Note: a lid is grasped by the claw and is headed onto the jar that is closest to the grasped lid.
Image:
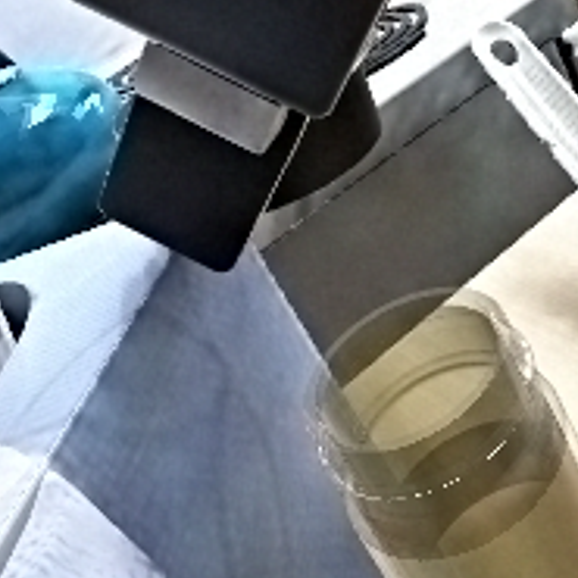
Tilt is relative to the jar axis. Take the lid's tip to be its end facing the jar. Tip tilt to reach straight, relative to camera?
3° toward the camera.

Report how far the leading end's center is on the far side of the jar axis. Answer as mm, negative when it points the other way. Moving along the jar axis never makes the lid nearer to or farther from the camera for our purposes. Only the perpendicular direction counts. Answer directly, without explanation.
18.4

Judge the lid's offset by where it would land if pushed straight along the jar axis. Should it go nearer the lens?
Yes

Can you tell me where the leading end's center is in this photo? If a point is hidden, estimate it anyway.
[265, 160]

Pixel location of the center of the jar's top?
[403, 361]

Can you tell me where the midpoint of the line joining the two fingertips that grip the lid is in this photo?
[221, 162]

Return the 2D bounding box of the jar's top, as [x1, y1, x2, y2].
[303, 286, 509, 454]

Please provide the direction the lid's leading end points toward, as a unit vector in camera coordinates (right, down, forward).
[0.29, 0.90, 0.33]

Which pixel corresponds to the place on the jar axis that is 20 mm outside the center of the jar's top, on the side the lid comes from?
[349, 264]

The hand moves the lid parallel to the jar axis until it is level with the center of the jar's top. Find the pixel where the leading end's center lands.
[355, 320]

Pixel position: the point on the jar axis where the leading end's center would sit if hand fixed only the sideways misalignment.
[305, 183]
